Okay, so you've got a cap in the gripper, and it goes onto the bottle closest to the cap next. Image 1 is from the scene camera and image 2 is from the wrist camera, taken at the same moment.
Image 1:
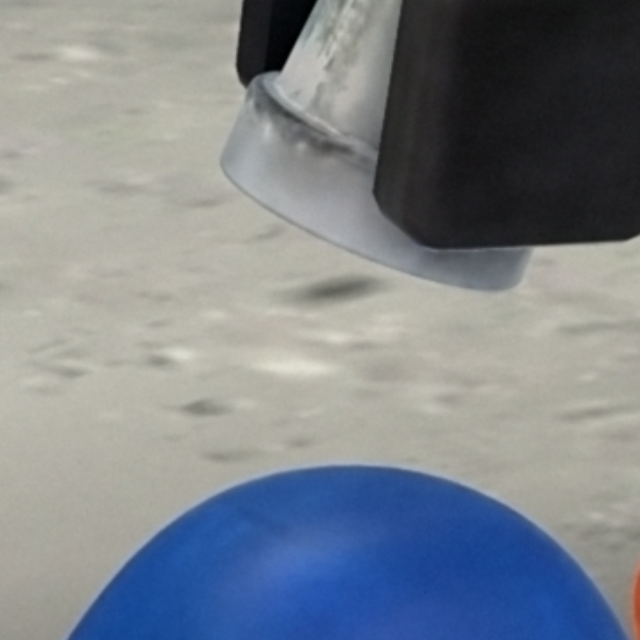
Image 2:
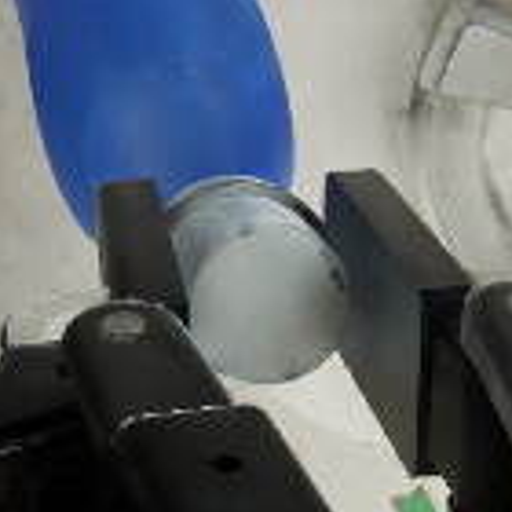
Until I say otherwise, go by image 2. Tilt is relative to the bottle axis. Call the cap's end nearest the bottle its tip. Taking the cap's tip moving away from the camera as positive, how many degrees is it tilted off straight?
19°
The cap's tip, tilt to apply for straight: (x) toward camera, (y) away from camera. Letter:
x
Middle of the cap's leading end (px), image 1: [369, 223]
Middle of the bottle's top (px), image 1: [336, 490]
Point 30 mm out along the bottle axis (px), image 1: [353, 136]
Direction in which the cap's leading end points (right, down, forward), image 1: [-0.38, 0.89, 0.24]
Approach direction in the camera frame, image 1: [-0.05, 0.93, 0.36]
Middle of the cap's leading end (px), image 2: [229, 270]
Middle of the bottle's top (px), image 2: [180, 189]
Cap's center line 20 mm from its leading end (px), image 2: [261, 298]
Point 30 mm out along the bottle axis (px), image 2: [203, 292]
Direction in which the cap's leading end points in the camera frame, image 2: [0.01, -0.10, 0.99]
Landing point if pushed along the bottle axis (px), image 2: [208, 190]
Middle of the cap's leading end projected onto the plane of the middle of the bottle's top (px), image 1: [354, 509]
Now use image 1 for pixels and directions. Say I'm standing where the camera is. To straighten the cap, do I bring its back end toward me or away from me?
Toward
